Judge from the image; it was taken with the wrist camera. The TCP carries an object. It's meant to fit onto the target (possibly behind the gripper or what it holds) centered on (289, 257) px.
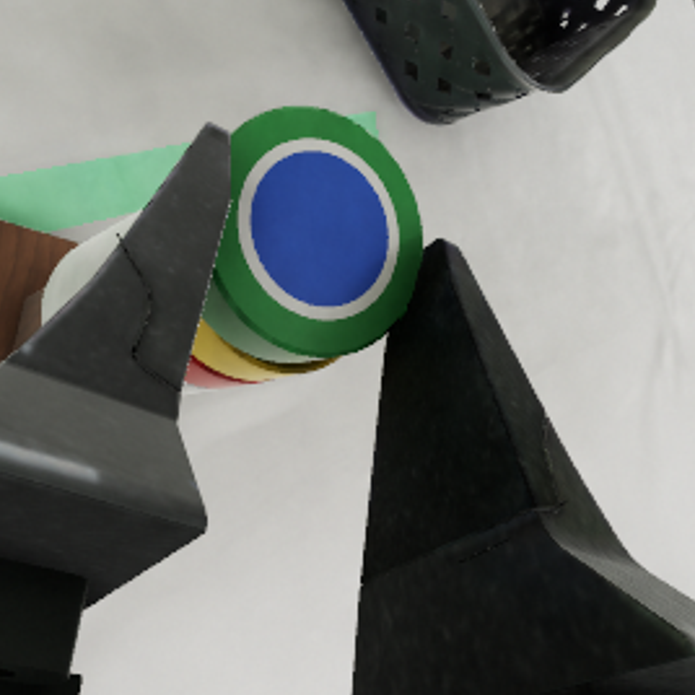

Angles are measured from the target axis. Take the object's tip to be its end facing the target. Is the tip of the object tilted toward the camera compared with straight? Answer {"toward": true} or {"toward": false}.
{"toward": false}
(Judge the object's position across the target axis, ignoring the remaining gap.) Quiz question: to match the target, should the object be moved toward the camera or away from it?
Away from it
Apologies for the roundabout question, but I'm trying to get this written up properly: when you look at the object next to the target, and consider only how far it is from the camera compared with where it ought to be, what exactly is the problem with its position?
It's too close to the camera
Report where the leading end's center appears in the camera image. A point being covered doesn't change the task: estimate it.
(284, 243)
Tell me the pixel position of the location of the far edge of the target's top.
(370, 226)
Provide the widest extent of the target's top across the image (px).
234 px
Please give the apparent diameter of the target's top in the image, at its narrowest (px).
186 px
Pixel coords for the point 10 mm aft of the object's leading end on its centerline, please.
(313, 231)
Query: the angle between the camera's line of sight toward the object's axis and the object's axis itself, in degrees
30°
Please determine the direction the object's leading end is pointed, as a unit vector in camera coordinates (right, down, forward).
[-0.52, 0.18, 0.84]
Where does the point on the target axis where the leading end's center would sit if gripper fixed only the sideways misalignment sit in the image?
(299, 253)
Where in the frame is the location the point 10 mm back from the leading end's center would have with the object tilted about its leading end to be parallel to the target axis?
(319, 229)
